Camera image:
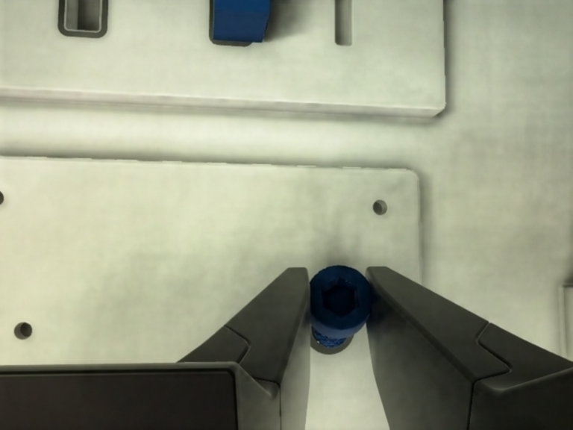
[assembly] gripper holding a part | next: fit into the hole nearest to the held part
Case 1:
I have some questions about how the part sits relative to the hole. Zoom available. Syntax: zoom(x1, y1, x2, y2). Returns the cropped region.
zoom(270, 280, 400, 410)
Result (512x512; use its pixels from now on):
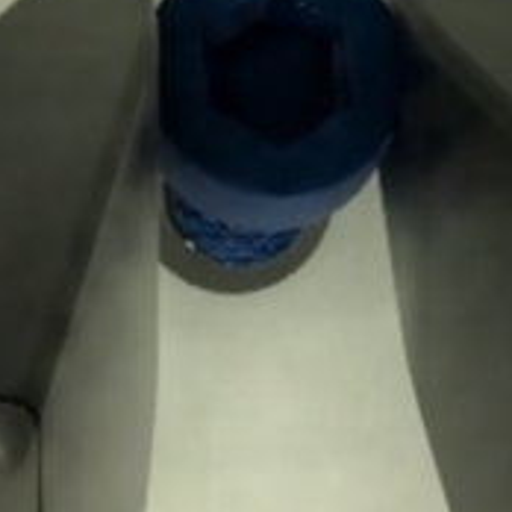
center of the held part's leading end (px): [238, 197]
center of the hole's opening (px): [233, 187]
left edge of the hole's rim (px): [162, 188]
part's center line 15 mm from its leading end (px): [256, 134]
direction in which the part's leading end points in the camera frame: [0.01, 0.41, 0.91]
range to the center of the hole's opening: 13.6 cm
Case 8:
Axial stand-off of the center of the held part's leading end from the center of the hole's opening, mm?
Can't tell exactly from nearly end-on: roughly 0 to 11 mm. A side view would help.
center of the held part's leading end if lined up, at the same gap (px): [247, 193]
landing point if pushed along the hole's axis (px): [225, 192]
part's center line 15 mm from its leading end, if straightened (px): [303, 226]
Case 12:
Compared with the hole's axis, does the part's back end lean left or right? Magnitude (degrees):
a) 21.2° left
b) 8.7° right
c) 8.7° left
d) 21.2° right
c
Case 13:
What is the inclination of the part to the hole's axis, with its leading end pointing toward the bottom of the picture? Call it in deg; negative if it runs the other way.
+18.3
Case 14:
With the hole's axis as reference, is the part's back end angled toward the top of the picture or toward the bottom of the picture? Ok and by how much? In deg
18.3° up
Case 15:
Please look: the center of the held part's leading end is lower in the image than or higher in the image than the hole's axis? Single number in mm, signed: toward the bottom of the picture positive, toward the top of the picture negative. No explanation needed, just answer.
+0.2
